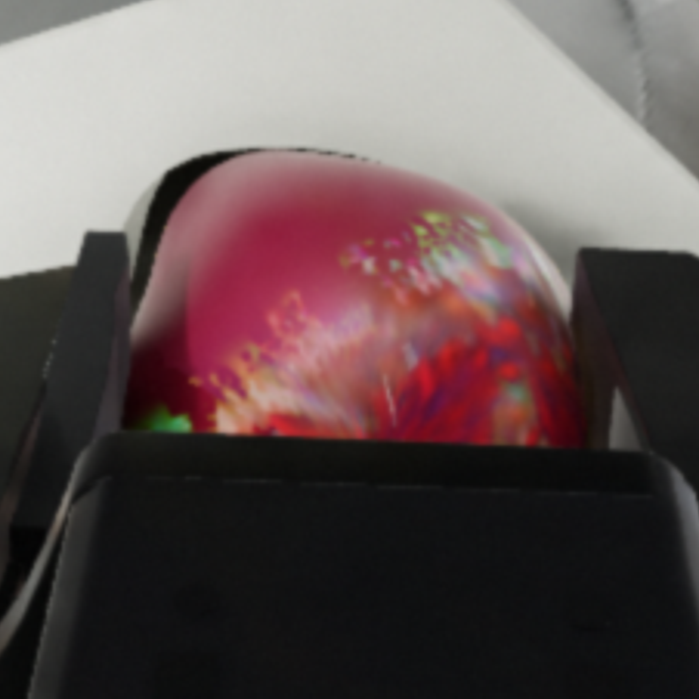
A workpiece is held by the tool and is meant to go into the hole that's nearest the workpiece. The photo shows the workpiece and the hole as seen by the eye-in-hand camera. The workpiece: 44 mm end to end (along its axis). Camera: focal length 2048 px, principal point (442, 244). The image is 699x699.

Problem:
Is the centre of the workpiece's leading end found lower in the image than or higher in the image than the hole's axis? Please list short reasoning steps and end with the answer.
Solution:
Leading end at (352, 365), hole at (315, 373)
Gap along the axis ≈ 2.2 mm
Pushed straight in, it lands at (352, 360)
Its miss has a component of 12.0 px up in the image
Scale that way ≈ 10.78 px/mm
Offset = 12.0 / 10.78 = 1.1 mm
Answer: Higher
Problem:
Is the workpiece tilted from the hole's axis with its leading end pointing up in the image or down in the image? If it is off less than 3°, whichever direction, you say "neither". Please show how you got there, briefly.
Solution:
Leading end at (352, 365)
30 mm back along its center line: (351, 432)
If it were straight, that would be at (347, 442)
The difference has a component of 9.5 px up in the image
At about 12.95 px/mm, that's 9.5 / 12.95 = 0.7 mm
Its back end leans asin(0.7 / 30) = 1° that way, so its leading end points down in the image
Answer: neither
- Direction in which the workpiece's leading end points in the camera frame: [-0.04, -0.11, 0.99]
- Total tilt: 2°
